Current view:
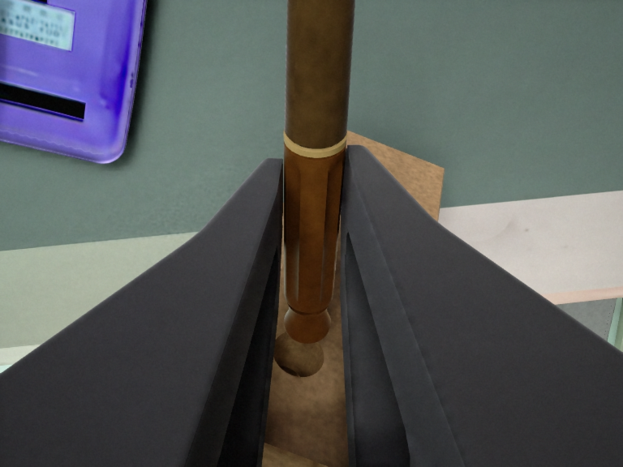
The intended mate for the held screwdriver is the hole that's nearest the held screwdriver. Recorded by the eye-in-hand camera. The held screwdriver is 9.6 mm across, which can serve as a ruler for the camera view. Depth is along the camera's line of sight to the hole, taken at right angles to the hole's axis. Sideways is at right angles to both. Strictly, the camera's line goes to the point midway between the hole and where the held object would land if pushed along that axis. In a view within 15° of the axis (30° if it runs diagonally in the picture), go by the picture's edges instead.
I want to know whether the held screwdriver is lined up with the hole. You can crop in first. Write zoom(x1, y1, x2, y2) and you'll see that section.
zoom(220, 220, 450, 450)
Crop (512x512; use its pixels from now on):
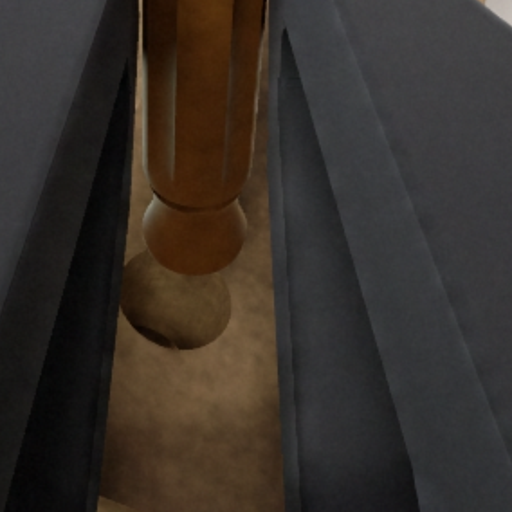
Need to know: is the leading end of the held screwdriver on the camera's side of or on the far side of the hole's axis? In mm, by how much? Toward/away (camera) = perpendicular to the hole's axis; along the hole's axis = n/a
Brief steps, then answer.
Leading end at (194, 235), hole at (175, 296)
Gap along the axis ≈ 5.7 mm
Pushed straight in, it lands at (177, 269)
Its miss has a component of 26.0 px away from the camera
Scale that way ≈ 8.67 px/mm
Offset = 26.0 / 8.67 = 3.0 mm
=> Far side, 3.0 mm
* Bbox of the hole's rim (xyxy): [117, 247, 231, 349]
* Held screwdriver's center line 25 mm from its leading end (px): (202, 48)
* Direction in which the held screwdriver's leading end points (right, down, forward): [-0.03, 0.70, 0.71]
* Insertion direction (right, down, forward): [-0.28, 0.67, 0.69]
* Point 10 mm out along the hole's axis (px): (204, 237)
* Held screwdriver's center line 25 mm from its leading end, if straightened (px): (279, 59)
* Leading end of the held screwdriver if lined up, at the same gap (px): (191, 263)
